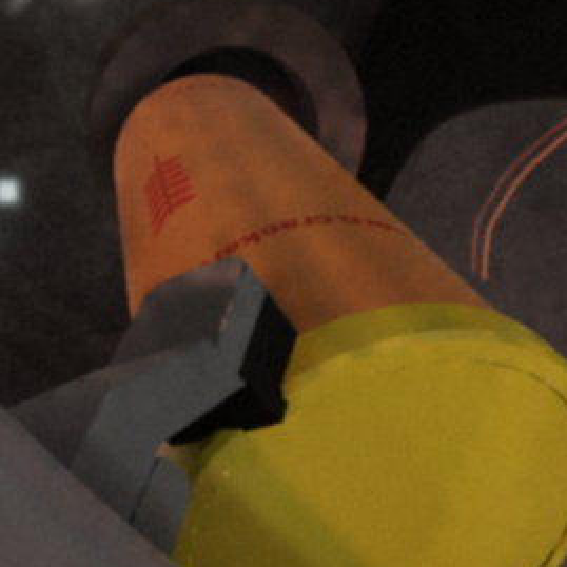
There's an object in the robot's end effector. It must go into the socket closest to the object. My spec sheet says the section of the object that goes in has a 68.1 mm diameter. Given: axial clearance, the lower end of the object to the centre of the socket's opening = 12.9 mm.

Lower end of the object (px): (204, 162)
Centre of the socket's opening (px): (232, 137)
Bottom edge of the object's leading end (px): (207, 246)
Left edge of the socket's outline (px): (141, 143)
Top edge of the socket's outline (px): (231, 46)
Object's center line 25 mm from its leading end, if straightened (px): (218, 180)
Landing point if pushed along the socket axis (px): (198, 154)
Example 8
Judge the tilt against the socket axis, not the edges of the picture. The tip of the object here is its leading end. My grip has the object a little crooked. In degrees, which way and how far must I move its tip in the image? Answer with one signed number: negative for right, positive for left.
2.9°
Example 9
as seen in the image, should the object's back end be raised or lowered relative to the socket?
it should be raised.
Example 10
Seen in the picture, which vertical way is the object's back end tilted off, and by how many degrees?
Down, 1.7°
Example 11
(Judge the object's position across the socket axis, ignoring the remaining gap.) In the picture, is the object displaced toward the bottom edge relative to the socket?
Yes
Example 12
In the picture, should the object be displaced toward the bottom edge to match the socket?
No
